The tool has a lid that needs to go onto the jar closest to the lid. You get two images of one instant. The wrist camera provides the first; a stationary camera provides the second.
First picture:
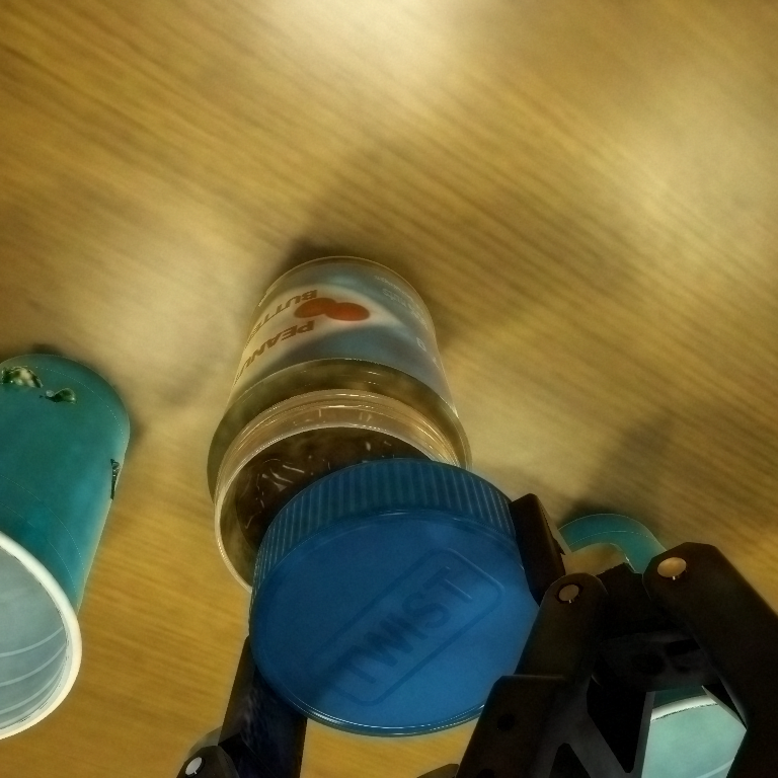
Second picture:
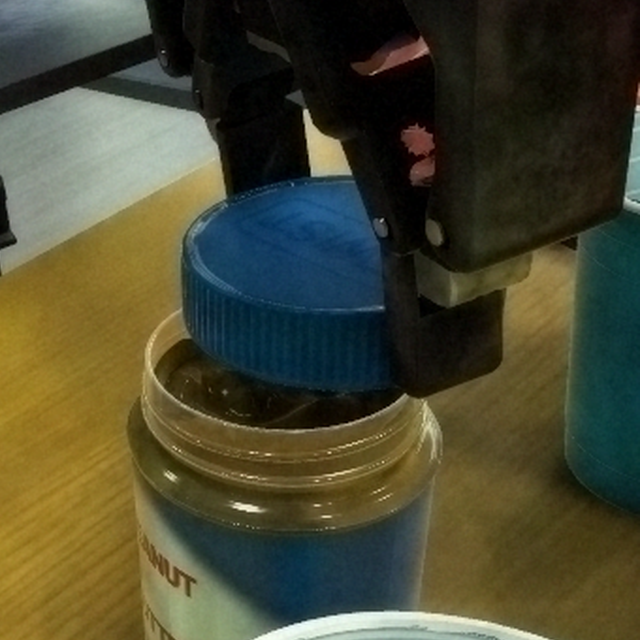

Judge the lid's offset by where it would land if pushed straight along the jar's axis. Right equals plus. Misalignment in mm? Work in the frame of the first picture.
13.8 mm
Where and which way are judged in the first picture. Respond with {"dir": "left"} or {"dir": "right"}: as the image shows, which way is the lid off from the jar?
{"dir": "right"}
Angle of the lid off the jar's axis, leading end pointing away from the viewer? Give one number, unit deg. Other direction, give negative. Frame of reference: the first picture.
1
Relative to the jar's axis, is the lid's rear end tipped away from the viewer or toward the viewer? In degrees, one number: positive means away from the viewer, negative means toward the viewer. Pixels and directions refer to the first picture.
-1
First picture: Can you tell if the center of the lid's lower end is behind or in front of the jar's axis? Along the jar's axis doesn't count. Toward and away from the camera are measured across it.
behind
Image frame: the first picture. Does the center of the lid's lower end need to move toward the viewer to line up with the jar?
yes
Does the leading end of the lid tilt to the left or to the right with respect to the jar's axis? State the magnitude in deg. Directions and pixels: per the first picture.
0°
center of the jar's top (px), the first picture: (341, 531)
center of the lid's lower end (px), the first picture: (397, 577)
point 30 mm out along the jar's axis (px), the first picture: (340, 619)
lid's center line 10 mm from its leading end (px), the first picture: (400, 605)
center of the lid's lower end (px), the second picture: (334, 306)
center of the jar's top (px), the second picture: (278, 351)
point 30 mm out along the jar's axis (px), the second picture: (281, 241)
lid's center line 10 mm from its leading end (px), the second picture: (335, 270)
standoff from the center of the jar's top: 4.8 mm
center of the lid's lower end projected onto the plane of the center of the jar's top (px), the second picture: (333, 323)
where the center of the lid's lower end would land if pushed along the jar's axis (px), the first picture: (396, 565)
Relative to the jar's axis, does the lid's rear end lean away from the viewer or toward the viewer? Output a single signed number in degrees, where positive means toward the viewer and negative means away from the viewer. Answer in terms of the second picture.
0
